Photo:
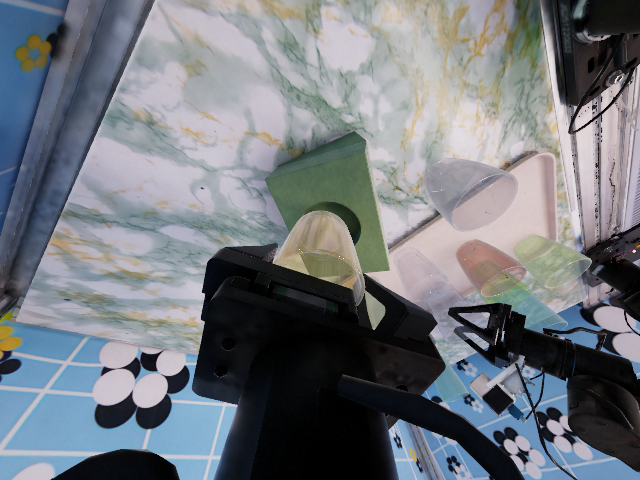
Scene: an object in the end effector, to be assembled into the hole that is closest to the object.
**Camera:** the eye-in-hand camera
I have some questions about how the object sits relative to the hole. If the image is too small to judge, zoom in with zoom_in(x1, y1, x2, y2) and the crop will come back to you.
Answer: zoom_in(240, 170, 390, 320)
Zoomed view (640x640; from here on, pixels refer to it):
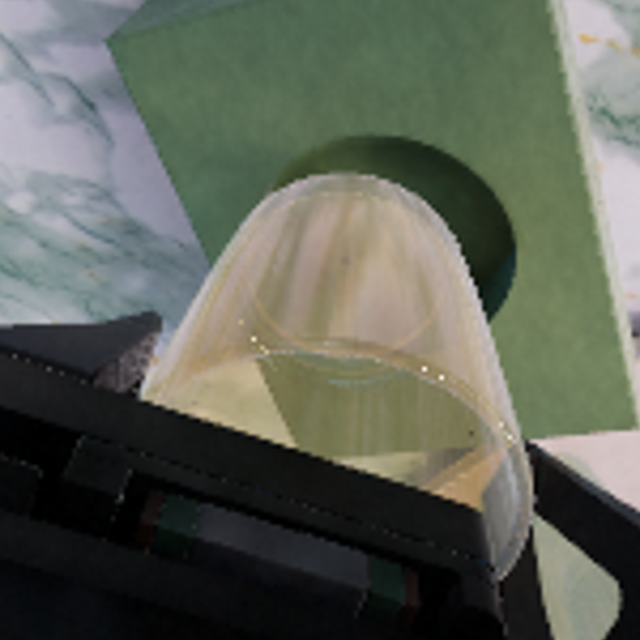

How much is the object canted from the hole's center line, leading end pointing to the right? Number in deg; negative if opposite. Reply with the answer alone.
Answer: -7

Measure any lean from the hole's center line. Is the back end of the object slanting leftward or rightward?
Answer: It slants rightward.

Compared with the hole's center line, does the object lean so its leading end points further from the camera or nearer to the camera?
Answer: Further

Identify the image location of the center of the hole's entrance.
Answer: (383, 254)

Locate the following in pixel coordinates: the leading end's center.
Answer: (346, 271)

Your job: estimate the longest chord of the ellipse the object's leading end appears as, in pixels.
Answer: 223 px

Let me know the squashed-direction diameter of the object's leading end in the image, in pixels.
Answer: 187 px

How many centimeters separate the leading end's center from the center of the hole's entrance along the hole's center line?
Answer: 1.0 cm

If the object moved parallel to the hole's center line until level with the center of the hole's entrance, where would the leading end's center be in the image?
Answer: (353, 249)
